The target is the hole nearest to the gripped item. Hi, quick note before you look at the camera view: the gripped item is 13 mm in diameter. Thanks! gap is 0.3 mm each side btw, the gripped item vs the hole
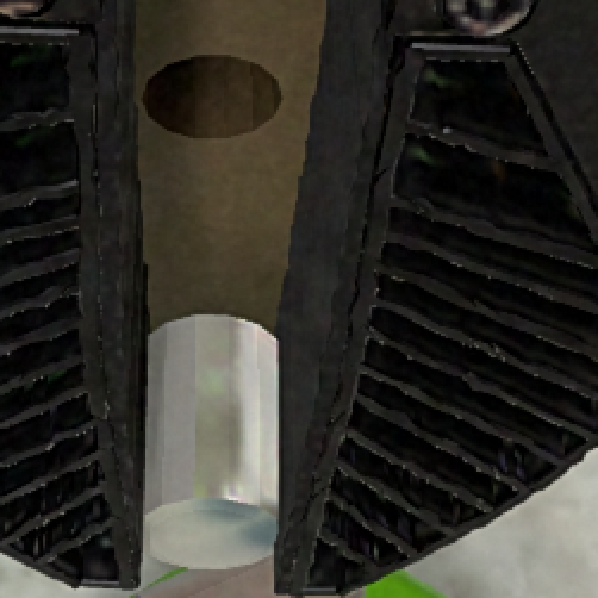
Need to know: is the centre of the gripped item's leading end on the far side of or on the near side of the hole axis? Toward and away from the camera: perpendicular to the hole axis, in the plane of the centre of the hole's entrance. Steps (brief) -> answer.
Leading end at (210, 352), hole at (212, 98)
Gap along the axis ≈ 26.4 mm
Pushed straight in, it lands at (205, 114)
Its miss has a component of 15.2 px to the far side
Scale that way ≈ 6.16 px/mm
Offset = 15.2 / 6.16 = 2.5 mm
Answer: far side

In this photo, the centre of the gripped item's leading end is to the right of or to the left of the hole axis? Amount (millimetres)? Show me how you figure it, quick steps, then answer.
Leading end at (210, 352), hole at (212, 98)
Gap along the axis ≈ 26.4 mm
Pushed straight in, it lands at (205, 114)
Its miss has a component of 7.5 px left
Scale that way ≈ 10.27 px/mm
Offset = 7.5 / 10.27 = 0.7 mm
Answer: 0.7 mm left

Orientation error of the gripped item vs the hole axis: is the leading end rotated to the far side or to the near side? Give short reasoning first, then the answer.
Leading end at (210, 352)
10 mm back along its center line: (210, 446)
If it were straight, that would be at (213, 452)
The difference has a component of 5.5 px to the near side
At about 4.67 px/mm, that's 5.5 / 4.67 = 1.2 mm
Its tail end leans asin(1.2 / 10) = 7° that way, so its leading end points to the far side
Answer: far side

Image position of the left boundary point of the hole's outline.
(141, 100)

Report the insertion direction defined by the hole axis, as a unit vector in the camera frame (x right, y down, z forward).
[-0.03, -0.91, 0.42]

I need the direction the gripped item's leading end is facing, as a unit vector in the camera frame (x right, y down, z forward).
[0.00, -0.85, 0.53]
